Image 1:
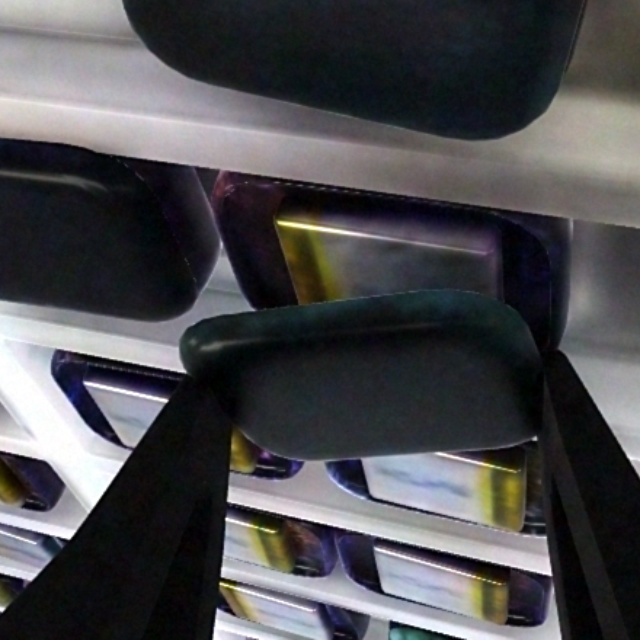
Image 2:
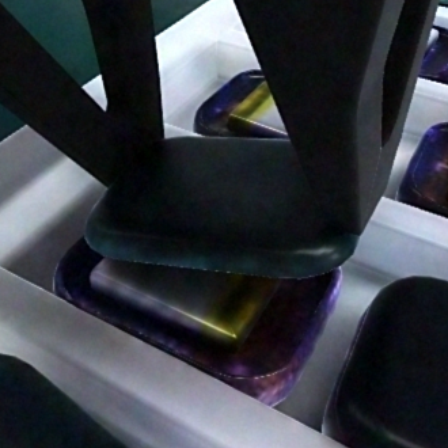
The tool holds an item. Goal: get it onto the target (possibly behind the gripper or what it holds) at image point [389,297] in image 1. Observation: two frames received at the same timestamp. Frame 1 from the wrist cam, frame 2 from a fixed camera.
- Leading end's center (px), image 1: (371, 377)
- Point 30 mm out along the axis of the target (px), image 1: (325, 525)
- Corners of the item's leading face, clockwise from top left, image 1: (150, 322), (509, 278), (569, 426), (270, 449)
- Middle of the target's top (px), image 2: (197, 255)
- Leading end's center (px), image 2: (228, 200)
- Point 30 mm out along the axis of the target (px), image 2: (201, 102)
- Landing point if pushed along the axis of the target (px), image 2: (226, 231)
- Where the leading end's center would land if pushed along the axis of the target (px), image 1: (384, 329)
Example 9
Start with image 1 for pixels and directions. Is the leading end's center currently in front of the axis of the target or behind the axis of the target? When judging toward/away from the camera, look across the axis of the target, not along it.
Behind
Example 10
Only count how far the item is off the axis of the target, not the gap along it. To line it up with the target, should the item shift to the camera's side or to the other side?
the camera's side
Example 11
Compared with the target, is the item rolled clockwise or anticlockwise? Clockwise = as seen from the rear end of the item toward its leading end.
Anticlockwise
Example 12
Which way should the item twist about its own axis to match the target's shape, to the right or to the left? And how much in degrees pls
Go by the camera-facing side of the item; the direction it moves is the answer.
Right, 12 degrees
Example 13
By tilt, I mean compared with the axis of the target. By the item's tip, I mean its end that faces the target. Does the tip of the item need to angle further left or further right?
Further right
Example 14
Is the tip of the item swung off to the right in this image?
No.
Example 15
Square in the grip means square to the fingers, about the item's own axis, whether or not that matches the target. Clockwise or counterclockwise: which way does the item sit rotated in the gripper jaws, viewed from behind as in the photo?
Counterclockwise
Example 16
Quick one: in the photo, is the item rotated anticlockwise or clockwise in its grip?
It's rotated anticlockwise in its grip.
